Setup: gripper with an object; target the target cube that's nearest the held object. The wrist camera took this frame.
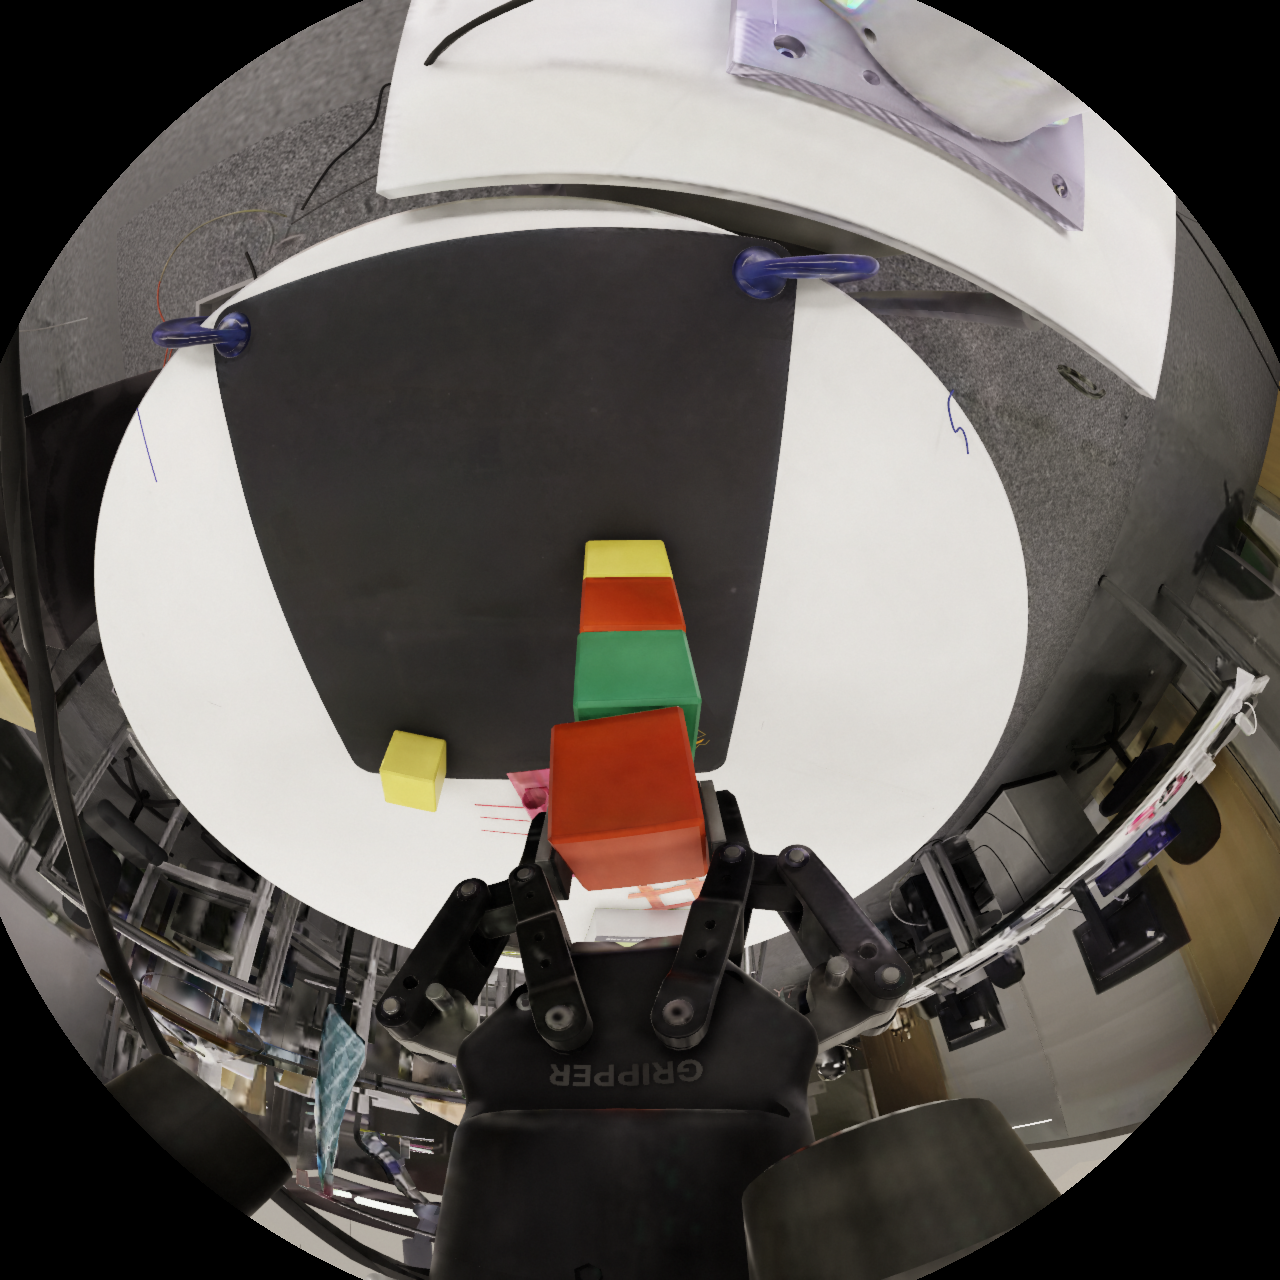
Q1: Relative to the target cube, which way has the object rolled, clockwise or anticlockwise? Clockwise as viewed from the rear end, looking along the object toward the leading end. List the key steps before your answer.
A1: Across its leading end, its midline runs from [568, 759] to [686, 741]
Matched to the target cube, that would run from [566, 753] to [686, 747]
So it's rolled about 10° anticlockwise
So: anticlockwise
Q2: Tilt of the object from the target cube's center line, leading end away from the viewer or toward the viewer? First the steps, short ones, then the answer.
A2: If it were straight, the object would be seen about 49° from end-on
It's seen about 54° from end-on
Its rear end leans 54 - 49 = 5° away from the viewer, so its leading end points toward the viewer
So: toward
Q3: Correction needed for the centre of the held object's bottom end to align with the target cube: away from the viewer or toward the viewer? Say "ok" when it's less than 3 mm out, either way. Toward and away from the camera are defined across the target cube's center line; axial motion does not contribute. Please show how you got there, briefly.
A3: Leading end at [626, 751], target cube at [638, 746]
Gap along the axis ≈ 2.4 mm
Pushed straight on, it lands at [626, 746]
Its miss has a component of 0.8 px toward the viewer
Scale that way ≈ 1.59 px/mm
Offset = 0.8 / 1.59 = 0.5 mm
So: ok
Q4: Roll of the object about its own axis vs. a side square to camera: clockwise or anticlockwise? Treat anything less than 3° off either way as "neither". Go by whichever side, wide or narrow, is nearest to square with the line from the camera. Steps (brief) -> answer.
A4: Across its leading end, its midline runs from [568, 759] to [686, 741]
Square to the camera, that would run from [566, 754] to [686, 746]
So it's rolled about 7° anticlockwise
So: anticlockwise
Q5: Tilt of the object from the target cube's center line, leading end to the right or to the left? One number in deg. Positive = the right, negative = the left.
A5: 0
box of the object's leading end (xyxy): [551, 702, 690, 789]
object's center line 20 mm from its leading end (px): [629, 792]
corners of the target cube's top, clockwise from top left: [574, 706], [701, 701], [691, 778], [583, 783]
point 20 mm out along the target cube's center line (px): [641, 785]
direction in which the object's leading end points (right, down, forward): [-0.08, -0.65, 0.75]
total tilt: 5°
